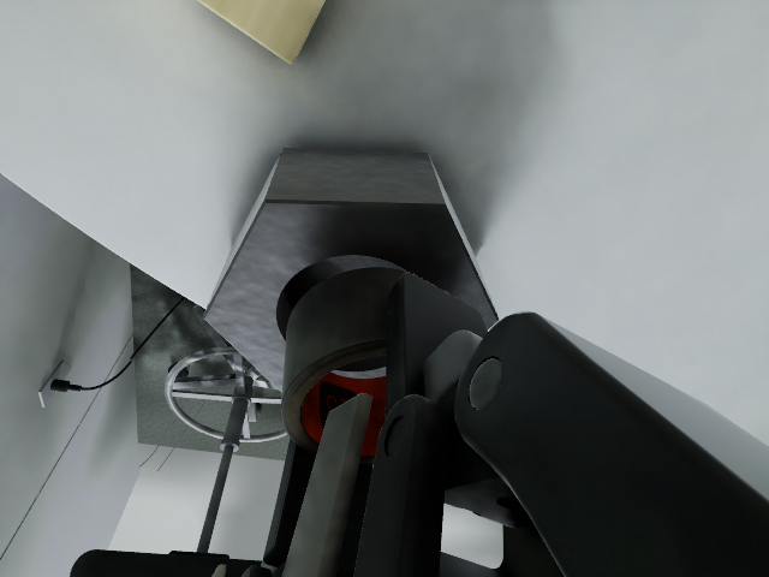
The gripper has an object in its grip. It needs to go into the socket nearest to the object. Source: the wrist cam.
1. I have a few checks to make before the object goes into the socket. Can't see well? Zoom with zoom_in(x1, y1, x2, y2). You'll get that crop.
zoom_in(210, 210, 510, 510)
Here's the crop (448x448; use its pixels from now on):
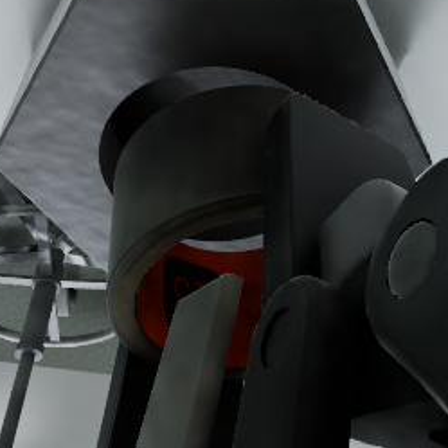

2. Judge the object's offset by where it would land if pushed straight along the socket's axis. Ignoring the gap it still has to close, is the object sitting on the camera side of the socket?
Yes

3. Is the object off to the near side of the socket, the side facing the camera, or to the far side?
near

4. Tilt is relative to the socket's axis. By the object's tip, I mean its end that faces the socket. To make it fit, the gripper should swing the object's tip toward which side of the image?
Right

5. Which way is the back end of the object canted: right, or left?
It's canted right.

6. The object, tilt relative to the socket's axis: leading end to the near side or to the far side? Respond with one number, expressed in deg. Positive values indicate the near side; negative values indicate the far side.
0
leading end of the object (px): [239, 184]
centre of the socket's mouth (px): [216, 163]
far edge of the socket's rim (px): [218, 241]
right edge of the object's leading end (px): [360, 175]
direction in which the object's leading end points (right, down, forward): [-0.13, -0.61, 0.78]
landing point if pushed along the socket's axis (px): [238, 149]
